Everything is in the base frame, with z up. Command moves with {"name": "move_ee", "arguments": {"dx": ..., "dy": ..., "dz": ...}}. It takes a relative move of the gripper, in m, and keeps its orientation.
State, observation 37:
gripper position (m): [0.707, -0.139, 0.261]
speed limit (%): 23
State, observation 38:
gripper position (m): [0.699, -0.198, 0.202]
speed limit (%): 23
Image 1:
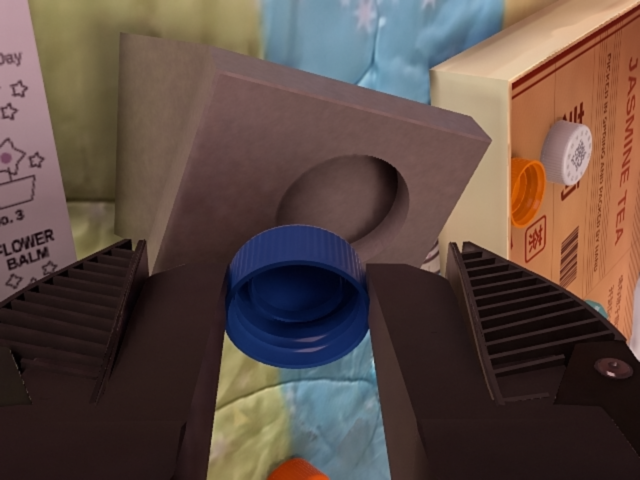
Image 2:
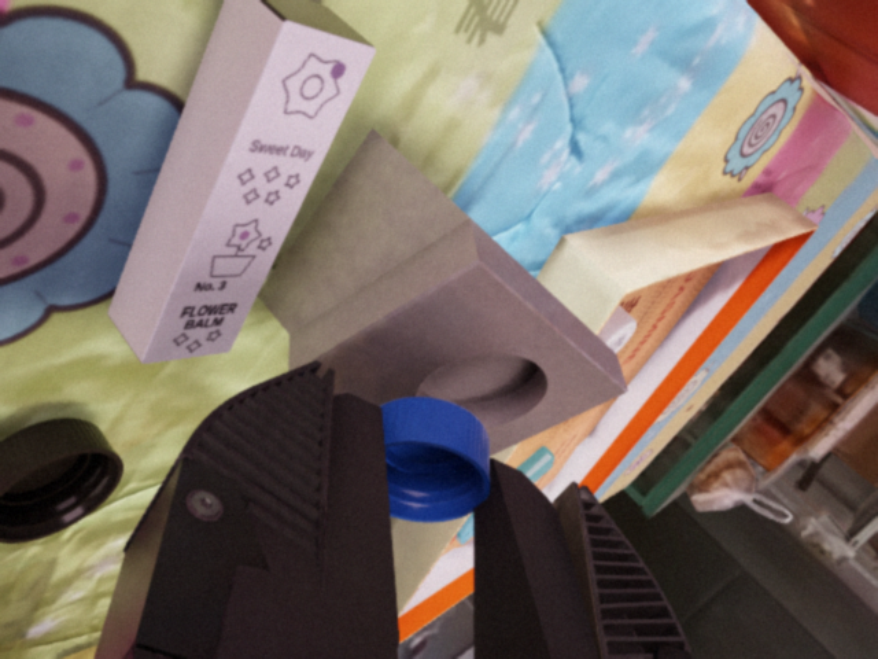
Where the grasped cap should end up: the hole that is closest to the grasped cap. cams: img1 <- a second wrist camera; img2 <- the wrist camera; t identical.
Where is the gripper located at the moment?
[0.699, -0.198, 0.202]
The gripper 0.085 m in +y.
{"name": "move_ee", "arguments": {"dx": 0.000, "dy": 0.085, "dz": 0.000}}
